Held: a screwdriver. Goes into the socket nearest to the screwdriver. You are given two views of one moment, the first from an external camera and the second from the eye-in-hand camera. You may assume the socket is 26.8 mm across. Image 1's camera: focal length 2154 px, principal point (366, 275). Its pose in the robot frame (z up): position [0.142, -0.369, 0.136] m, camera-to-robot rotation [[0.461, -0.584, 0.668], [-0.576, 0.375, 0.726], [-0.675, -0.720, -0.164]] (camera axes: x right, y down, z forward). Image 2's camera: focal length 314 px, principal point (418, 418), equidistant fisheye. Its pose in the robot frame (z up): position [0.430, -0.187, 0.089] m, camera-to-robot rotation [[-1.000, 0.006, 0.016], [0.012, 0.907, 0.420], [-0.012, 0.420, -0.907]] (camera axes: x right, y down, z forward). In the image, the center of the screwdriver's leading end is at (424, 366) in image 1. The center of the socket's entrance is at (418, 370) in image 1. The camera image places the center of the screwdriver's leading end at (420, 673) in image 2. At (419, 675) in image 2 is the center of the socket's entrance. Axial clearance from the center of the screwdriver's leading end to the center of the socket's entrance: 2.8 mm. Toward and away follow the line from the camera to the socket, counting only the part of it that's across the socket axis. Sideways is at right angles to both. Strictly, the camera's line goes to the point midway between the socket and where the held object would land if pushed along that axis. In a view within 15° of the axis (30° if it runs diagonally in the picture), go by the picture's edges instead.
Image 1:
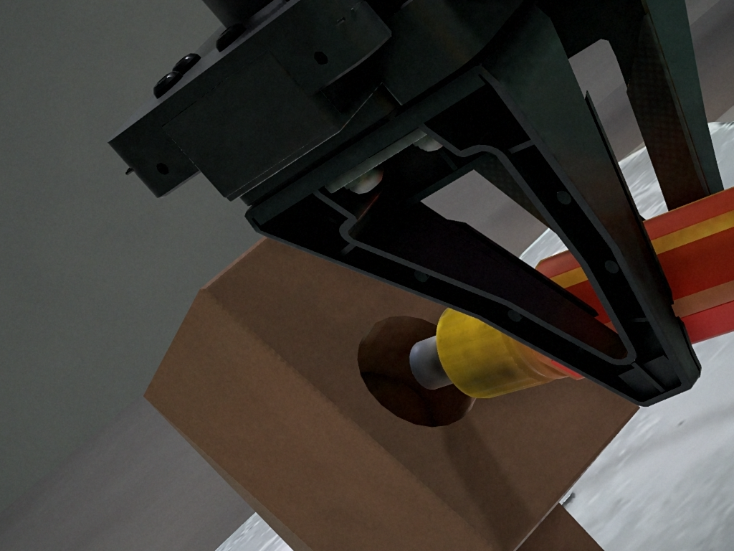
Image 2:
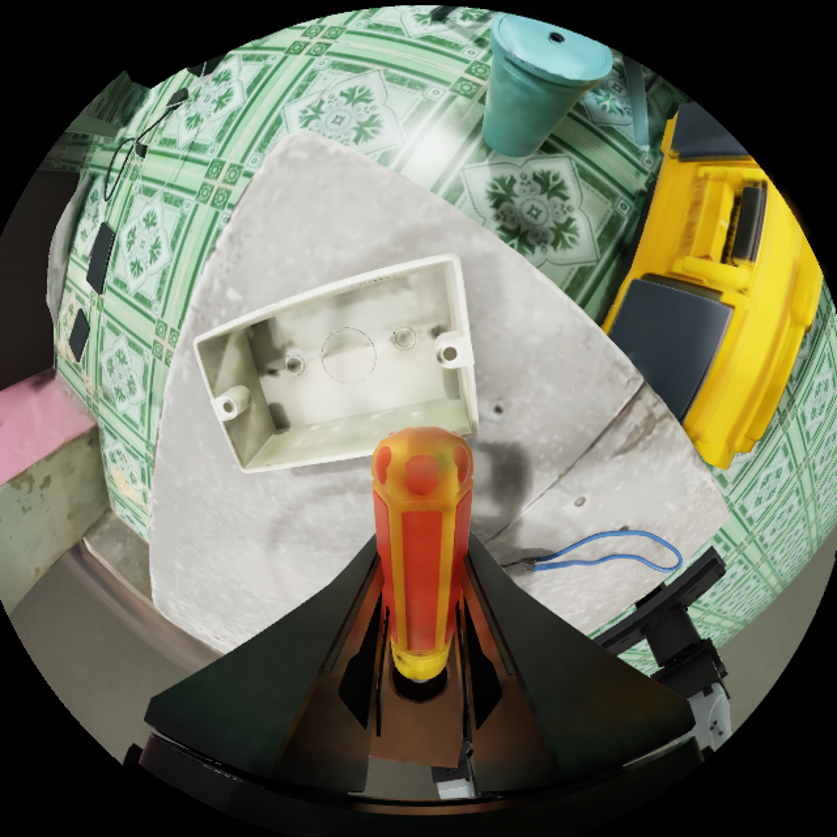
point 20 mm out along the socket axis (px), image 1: (455, 316)
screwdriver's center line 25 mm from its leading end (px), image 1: (511, 336)
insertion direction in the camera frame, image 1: [-0.36, 0.57, 0.74]
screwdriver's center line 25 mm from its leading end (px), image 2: (420, 645)
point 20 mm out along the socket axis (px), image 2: (418, 673)
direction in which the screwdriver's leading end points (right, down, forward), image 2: [0.00, 0.96, 0.29]
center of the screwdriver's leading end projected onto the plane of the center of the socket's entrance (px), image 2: (420, 673)
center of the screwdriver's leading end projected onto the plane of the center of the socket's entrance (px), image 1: (419, 373)

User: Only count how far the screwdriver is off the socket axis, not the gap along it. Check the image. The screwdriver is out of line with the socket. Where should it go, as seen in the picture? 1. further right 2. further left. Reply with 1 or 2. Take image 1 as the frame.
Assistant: 2

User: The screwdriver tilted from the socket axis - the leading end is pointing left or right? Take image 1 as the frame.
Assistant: left

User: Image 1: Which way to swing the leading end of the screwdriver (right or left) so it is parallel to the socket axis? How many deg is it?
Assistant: 25 deg right

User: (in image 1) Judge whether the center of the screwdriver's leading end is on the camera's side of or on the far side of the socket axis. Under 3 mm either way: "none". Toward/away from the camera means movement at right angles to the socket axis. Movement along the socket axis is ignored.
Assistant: none

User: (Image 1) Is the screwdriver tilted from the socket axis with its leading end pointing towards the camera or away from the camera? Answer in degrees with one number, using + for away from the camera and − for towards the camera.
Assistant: 1
